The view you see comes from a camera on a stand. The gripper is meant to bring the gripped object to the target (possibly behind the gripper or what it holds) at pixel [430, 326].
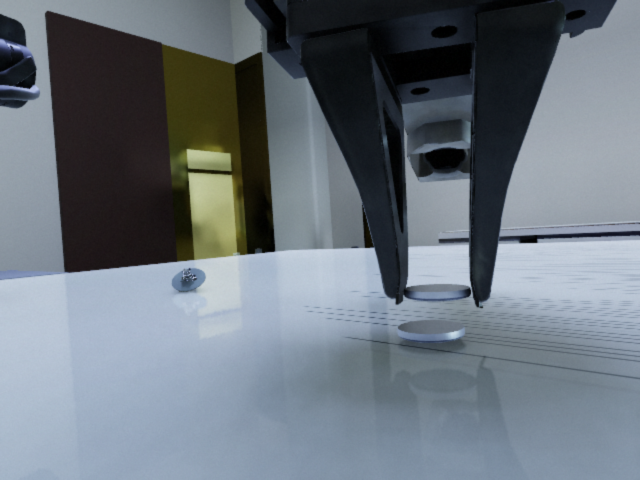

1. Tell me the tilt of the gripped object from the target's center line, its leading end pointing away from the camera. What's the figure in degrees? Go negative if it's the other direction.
-1
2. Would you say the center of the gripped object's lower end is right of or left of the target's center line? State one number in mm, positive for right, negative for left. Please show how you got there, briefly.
Leading end at [437, 297], target at [430, 326]
Gap along the axis ≈ 8.3 mm
Pushed straight on, it lands at [438, 324]
Its miss has a component of 8.5 px right
Scale that way ≈ 3.36 px/mm
Offset = 8.5 / 3.36 = 2.5 mm
Final answer: 2.5
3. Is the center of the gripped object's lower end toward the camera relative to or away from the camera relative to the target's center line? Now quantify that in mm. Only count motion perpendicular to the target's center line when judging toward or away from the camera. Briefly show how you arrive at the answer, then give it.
Leading end at [437, 297], target at [430, 326]
Gap along the axis ≈ 8.3 mm
Pushed straight on, it lands at [438, 324]
Its miss has a component of 1.3 px away from the camera
Scale that way ≈ 0.71 px/mm
Offset = 1.3 / 0.71 = 1.8 mm
Final answer: away, 1.8 mm
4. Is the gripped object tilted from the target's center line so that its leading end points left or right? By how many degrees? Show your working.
Leading end at [437, 297]
10 mm back along its center line: [435, 265]
If it were straight, that would be at [435, 265]
The difference has a component of 0.3 px right
At about 3.36 px/mm, that's 0.3 / 3.36 = 0.1 mm
Its top leans asin(0.1 / 10) = 1° that way, so its leading end points left
Final answer: left, 1°
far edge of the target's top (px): [430, 319]
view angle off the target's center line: 78°
